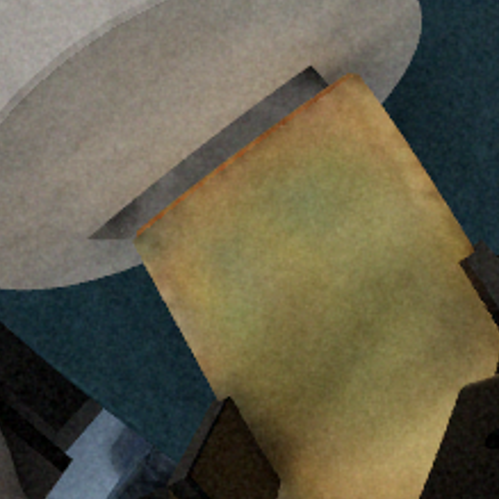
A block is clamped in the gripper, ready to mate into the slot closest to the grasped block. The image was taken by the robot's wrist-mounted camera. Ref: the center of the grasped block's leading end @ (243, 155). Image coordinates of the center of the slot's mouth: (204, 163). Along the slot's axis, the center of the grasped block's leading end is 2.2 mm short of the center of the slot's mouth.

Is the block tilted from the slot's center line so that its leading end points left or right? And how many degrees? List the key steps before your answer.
Leading end at (243, 155)
50 mm back along its center line: (353, 333)
If it were straight, that would be at (350, 335)
The difference has a component of 3.2 px right
At about 4.35 px/mm, that's 3.2 / 4.35 = 0.7 mm
Its rear end leans asin(0.7 / 50) = 1° that way, so its leading end points left
Final answer: 1 degree left
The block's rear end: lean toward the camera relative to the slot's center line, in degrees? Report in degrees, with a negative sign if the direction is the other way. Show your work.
If it were straight, the block would be seen about 70° from end-on
It's seen about 71° from end-on
Its rear end leans 71 - 70 = 1° away from the camera, so its leading end points toward the camera
Final answer: -1
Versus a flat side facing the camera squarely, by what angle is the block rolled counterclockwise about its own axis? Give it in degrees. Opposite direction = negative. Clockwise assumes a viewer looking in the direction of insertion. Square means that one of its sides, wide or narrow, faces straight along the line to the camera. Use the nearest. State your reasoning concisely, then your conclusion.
Across its leading end, its midline runs from (146, 228) to (355, 75)
Square to the camera, that would run from (132, 226) to (358, 87)
So it's rolled about 14° counterclockwise
Final answer: 14
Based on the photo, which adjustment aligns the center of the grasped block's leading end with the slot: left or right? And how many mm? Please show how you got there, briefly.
Leading end at (243, 155), slot at (204, 163)
Gap along the axis ≈ 2.2 mm
Pushed straight in, it lands at (239, 147)
Its miss has a component of 38.0 px right
Scale that way ≈ 4.14 px/mm
Offset = 38.0 / 4.14 = 9.2 mm
Final answer: 9.2 mm left
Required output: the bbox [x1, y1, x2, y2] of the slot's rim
[85, 64, 332, 239]
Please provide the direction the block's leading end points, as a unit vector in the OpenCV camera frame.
[-0.52, -0.85, 0.12]
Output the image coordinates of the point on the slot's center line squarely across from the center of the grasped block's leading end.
(208, 170)
